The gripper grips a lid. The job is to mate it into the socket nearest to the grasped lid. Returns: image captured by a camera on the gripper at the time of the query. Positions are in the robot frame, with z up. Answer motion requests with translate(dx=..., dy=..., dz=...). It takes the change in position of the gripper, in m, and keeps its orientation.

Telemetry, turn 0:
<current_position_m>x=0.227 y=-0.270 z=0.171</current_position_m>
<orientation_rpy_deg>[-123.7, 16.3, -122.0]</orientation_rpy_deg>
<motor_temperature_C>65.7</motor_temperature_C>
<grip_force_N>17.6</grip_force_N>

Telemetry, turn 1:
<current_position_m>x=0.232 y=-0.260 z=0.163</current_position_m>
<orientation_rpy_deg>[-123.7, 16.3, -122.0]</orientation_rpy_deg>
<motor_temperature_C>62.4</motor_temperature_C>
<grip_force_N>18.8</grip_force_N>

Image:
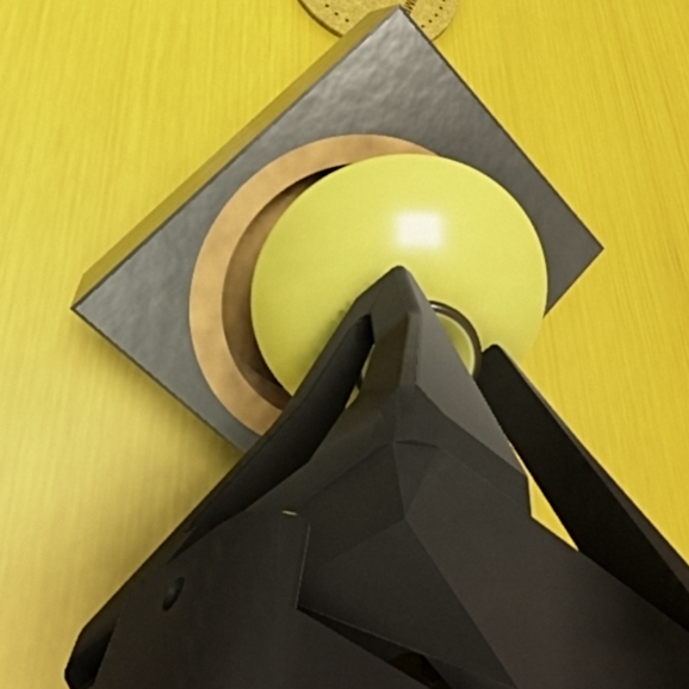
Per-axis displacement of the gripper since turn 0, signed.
x=0.005 y=0.010 z=-0.008
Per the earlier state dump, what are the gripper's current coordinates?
x=0.232 y=-0.260 z=0.163
